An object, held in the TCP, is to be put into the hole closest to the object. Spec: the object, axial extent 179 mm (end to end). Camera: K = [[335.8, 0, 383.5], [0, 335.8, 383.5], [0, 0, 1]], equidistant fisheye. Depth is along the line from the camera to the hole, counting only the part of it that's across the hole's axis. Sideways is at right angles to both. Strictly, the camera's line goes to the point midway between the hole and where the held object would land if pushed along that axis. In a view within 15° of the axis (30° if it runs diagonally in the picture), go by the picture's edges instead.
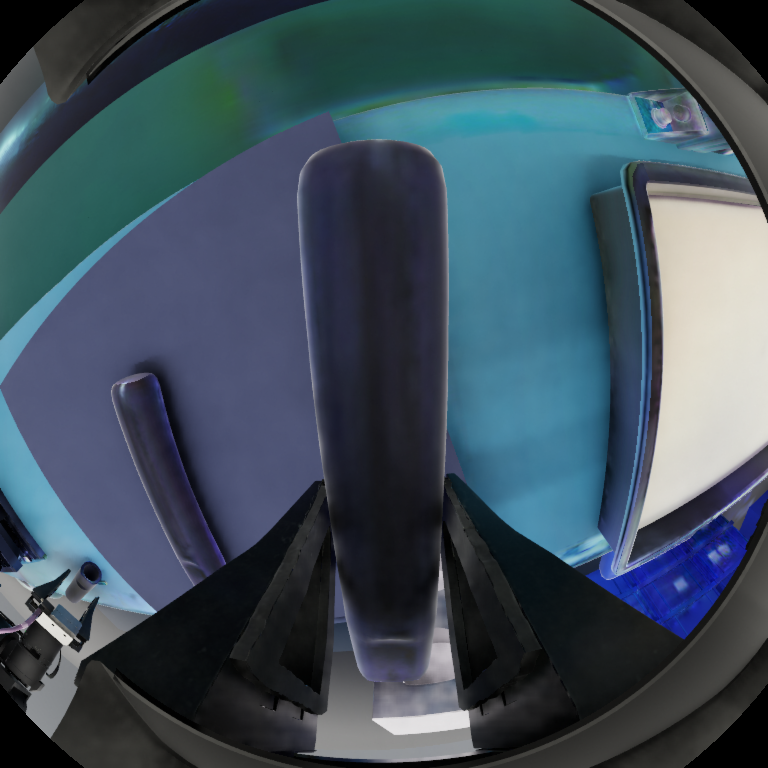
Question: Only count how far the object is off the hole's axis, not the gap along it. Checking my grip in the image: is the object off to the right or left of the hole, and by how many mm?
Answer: Left, 14 mm

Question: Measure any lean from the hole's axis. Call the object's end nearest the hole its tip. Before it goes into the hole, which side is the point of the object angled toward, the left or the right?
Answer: It's angled toward the left.

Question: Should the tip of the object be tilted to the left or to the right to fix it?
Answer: The tip should be tilted to the right.

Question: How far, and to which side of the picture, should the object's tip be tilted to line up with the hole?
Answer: 12° to the right
